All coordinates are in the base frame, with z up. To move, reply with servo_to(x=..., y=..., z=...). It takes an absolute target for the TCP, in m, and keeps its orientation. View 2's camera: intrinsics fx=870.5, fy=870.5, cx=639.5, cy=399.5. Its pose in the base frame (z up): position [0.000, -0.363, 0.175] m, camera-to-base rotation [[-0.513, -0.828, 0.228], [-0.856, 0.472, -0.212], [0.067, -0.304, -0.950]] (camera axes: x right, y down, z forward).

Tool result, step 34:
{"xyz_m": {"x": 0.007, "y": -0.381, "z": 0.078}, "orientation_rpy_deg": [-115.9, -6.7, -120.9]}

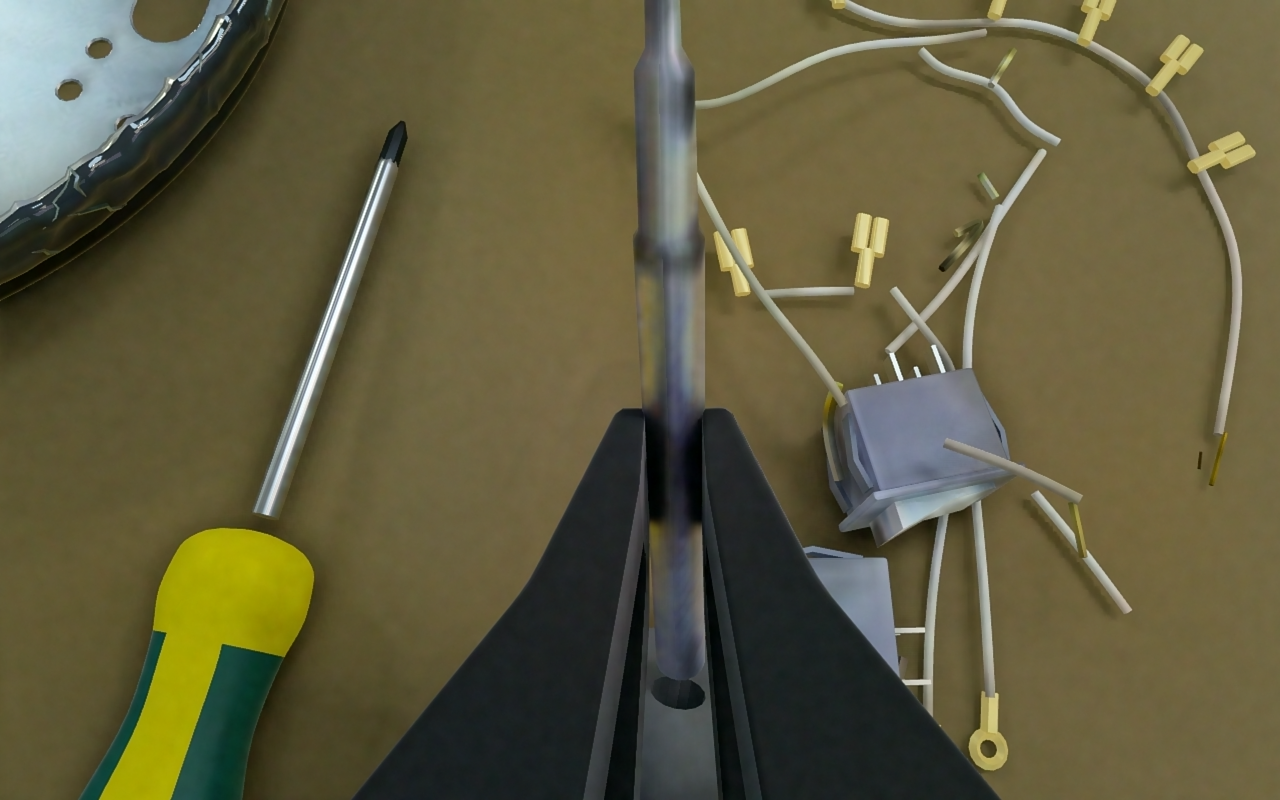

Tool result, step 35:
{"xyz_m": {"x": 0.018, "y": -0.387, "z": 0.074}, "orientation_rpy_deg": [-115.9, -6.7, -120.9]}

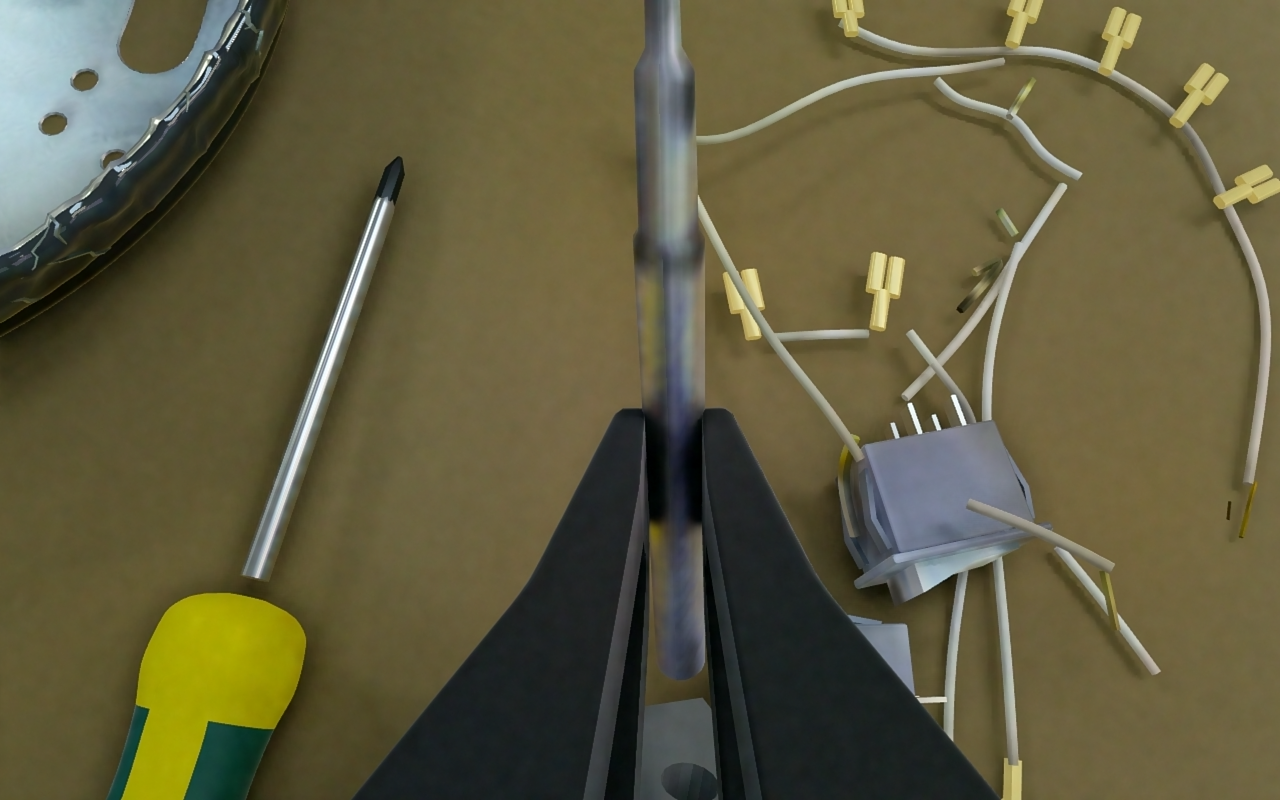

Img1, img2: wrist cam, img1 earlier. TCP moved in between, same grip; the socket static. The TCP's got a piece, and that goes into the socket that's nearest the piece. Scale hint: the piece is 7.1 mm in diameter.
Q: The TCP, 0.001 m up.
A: servo_to(x=0.018, y=-0.387, z=0.075)
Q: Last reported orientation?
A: [-115.9, -6.7, -120.9]
